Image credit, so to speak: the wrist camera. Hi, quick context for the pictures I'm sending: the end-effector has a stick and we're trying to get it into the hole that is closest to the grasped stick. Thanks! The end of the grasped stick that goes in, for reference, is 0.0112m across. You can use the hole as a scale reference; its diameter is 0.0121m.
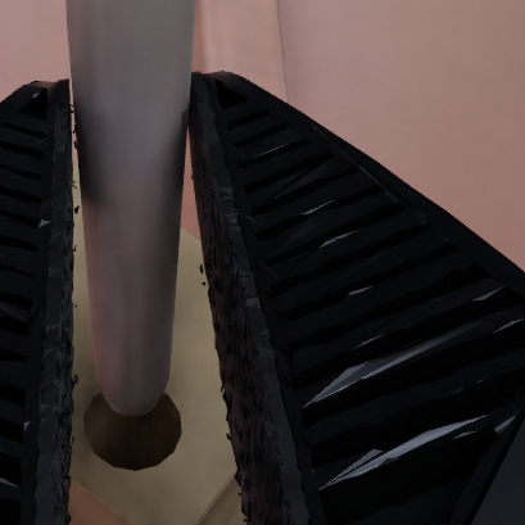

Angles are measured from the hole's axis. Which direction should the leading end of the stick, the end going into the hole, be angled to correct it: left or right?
left

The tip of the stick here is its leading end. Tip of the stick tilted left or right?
Right

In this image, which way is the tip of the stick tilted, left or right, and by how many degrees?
Right, 2 degrees

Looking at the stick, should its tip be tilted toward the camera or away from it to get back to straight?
away

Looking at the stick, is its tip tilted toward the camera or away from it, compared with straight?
toward

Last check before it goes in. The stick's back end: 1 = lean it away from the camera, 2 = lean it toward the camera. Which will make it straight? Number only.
2
